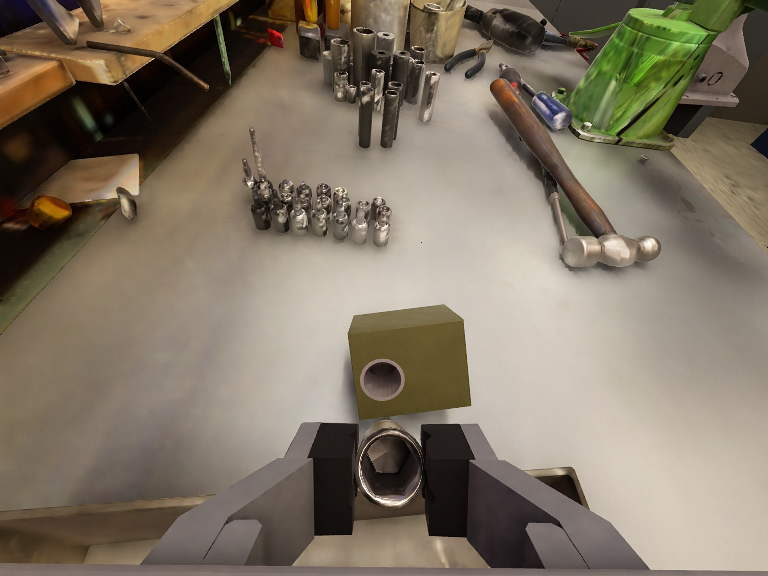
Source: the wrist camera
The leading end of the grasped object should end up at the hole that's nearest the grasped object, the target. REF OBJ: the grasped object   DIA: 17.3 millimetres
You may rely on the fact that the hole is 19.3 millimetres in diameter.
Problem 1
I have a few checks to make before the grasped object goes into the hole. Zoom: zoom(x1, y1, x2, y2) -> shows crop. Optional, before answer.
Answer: zoom(170, 206, 540, 576)
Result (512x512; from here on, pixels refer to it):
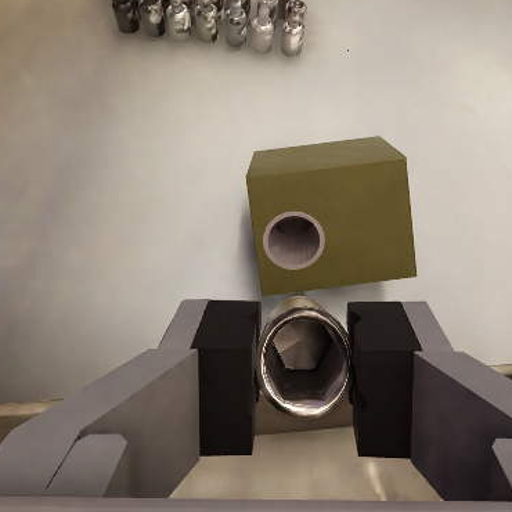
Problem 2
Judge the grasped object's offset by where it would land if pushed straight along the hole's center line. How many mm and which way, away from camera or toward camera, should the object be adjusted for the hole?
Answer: 7.9 mm toward the camera.
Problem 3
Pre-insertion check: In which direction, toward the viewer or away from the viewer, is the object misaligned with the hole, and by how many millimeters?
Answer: Away from the viewer, 7.9 mm
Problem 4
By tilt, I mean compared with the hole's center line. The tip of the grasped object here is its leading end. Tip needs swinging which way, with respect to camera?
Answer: Toward the camera.
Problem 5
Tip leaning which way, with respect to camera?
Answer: Away from the camera.
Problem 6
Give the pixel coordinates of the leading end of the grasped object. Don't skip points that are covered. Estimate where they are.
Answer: [298, 329]
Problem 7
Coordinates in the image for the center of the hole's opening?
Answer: [293, 240]
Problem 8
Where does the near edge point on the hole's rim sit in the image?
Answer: [292, 215]
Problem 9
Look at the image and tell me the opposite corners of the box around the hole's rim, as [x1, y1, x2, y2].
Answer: [267, 215, 320, 265]
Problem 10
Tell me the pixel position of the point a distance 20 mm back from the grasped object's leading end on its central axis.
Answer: [300, 338]
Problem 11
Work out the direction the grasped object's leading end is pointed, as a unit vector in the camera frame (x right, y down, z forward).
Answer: [-0.02, 0.36, 0.93]
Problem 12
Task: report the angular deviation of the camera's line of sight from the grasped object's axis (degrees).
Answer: 6
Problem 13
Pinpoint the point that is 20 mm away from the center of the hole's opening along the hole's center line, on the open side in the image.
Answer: [295, 266]
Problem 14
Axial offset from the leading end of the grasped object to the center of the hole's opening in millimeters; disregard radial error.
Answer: 41.4 mm
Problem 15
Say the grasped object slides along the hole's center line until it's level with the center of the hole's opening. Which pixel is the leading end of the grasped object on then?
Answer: [294, 260]
